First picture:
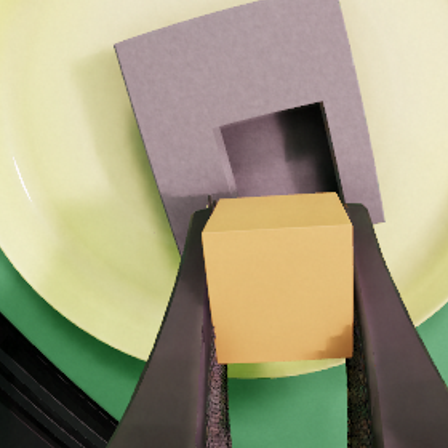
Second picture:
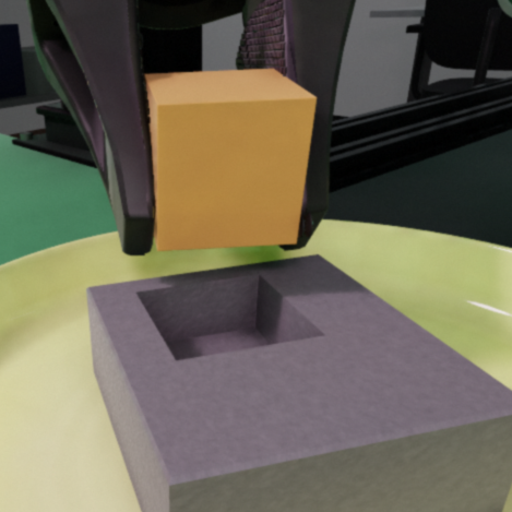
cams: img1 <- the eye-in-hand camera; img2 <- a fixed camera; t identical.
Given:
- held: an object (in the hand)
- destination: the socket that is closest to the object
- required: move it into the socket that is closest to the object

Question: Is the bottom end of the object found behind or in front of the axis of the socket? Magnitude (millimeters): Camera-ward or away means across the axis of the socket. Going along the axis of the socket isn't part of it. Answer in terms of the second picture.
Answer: 19 mm behind
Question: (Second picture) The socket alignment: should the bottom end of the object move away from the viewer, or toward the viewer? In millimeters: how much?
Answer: 19 mm toward
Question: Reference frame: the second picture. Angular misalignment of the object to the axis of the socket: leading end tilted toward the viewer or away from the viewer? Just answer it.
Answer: Away
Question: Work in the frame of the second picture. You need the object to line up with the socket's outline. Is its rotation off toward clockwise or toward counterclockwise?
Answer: It's off toward clockwise.
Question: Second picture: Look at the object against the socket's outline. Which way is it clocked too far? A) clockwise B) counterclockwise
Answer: A
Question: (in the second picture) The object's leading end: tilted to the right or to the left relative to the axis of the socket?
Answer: Left
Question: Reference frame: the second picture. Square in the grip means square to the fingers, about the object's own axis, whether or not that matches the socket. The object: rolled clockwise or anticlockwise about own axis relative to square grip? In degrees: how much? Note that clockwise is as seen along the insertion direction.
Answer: 0 degrees
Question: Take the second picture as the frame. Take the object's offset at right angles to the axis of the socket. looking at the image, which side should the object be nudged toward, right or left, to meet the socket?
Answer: right
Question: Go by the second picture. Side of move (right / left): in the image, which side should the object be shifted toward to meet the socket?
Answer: Right
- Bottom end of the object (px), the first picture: (281, 251)
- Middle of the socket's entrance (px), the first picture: (281, 168)
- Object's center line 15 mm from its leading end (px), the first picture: (281, 272)
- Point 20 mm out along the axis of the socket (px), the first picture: (282, 188)
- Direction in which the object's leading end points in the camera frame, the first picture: [0.04, -0.32, 0.95]
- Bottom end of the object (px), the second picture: (214, 219)
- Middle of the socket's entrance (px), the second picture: (222, 312)
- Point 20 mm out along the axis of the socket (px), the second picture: (225, 223)
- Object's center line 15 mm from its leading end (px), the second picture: (217, 155)
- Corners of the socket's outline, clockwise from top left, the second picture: (135, 292), (258, 274), (325, 335), (176, 360)
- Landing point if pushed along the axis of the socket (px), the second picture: (212, 276)
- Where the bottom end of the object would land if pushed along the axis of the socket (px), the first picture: (280, 232)
